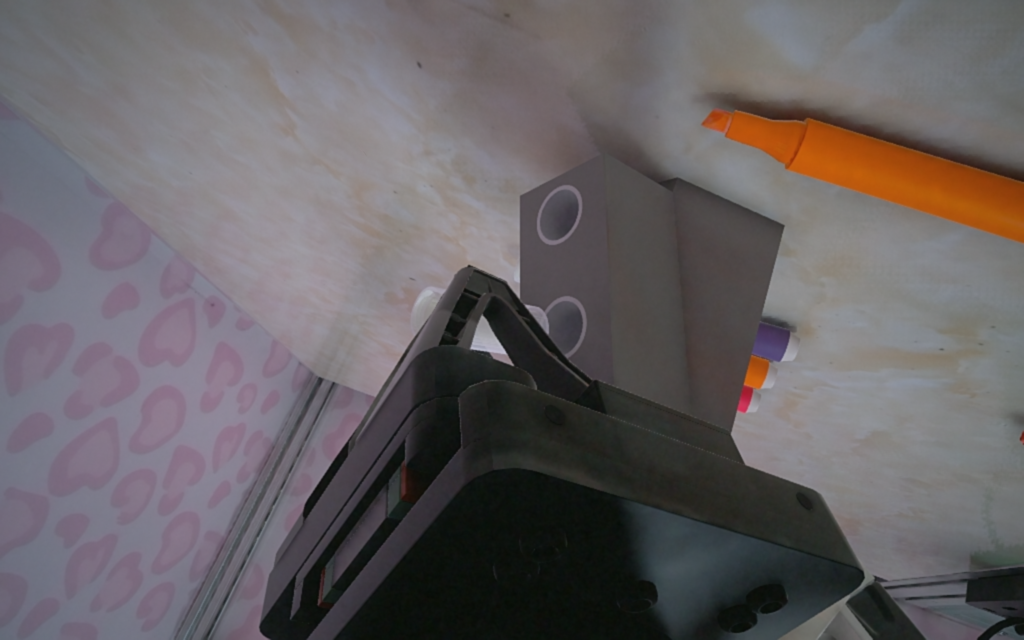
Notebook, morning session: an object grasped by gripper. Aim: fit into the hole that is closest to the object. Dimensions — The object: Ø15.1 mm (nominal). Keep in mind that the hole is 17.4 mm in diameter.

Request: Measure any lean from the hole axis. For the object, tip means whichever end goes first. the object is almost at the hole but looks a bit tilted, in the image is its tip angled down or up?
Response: its tip is angled up.
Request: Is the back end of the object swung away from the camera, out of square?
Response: Yes
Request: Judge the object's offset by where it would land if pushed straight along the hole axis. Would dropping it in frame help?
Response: No
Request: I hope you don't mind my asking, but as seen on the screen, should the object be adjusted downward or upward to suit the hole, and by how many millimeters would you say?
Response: Upward, 3.6 mm
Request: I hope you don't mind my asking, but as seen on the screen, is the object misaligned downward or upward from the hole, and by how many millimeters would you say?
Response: Downward, 3.6 mm
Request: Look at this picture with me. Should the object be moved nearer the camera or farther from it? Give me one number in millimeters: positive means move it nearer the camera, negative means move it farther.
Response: -2.4 mm
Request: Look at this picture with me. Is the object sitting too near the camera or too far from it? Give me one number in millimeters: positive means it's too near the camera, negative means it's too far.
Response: +2.4 mm
